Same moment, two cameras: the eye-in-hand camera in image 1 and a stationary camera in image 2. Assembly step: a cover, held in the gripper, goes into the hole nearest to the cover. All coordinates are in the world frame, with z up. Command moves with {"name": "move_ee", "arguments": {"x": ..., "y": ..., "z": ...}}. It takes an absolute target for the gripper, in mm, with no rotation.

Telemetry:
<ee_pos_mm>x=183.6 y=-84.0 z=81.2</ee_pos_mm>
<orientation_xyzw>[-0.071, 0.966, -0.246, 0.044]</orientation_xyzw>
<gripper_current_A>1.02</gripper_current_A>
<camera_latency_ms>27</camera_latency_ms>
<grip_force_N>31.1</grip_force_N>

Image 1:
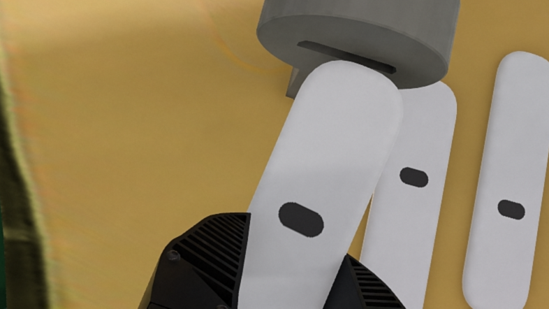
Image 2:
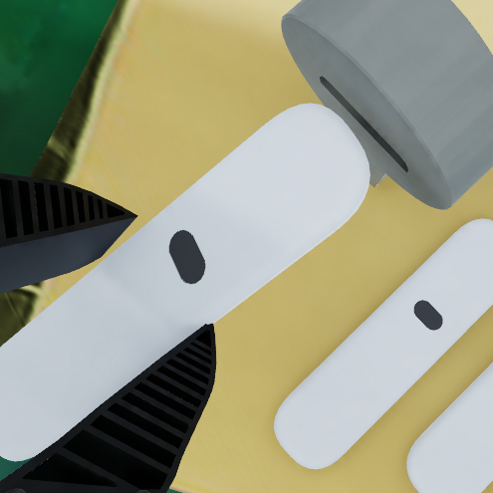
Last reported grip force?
31.1 N
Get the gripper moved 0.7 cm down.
{"name": "move_ee", "arguments": {"x": 183.6, "y": -84.0, "z": 74.2}}
